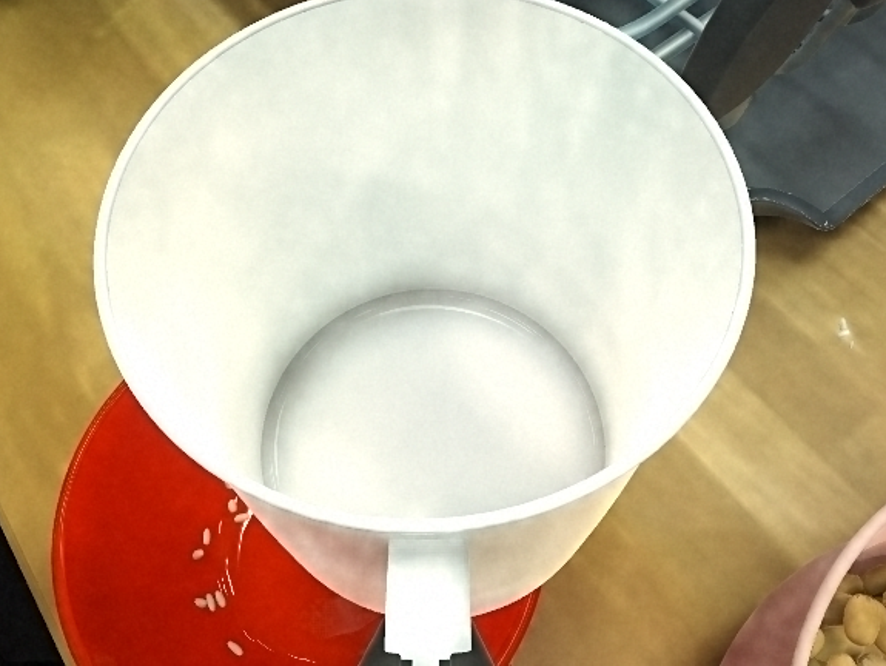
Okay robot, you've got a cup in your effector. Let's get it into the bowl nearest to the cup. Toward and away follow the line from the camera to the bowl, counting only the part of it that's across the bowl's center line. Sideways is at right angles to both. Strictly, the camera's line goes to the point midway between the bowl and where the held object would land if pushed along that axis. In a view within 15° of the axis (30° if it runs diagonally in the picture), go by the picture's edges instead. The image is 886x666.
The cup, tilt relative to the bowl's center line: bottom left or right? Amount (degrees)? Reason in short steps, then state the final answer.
Bottom at (431, 442)
50 mm back along its center line: (425, 325)
If it were straight, that would be at (418, 327)
The difference has a component of 6.2 px right
At about 6.86 px/mm, that's 6.2 / 6.86 = 0.9 mm
Its top leans asin(0.9 / 50) = 1° that way, so its bottom points left
Final answer: Left, 1°
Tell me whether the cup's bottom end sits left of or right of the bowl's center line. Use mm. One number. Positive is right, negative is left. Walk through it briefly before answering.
Bottom at (431, 442), bowl at (298, 509)
Gap along the axis ≈ 27.4 mm
Pushed straight in, it lands at (435, 482)
Its miss has a component of 137.6 px right
Scale that way ≈ 4.47 px/mm
Offset = 137.6 / 4.47 = 30.8 mm
Final answer: 30.8
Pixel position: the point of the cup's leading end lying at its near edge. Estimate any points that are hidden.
(501, 604)
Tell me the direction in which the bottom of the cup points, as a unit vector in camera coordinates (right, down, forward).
[0.05, 0.49, 0.87]
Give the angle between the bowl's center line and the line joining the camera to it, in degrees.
18°
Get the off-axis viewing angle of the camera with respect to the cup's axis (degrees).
19°
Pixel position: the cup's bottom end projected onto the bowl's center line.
(274, 472)
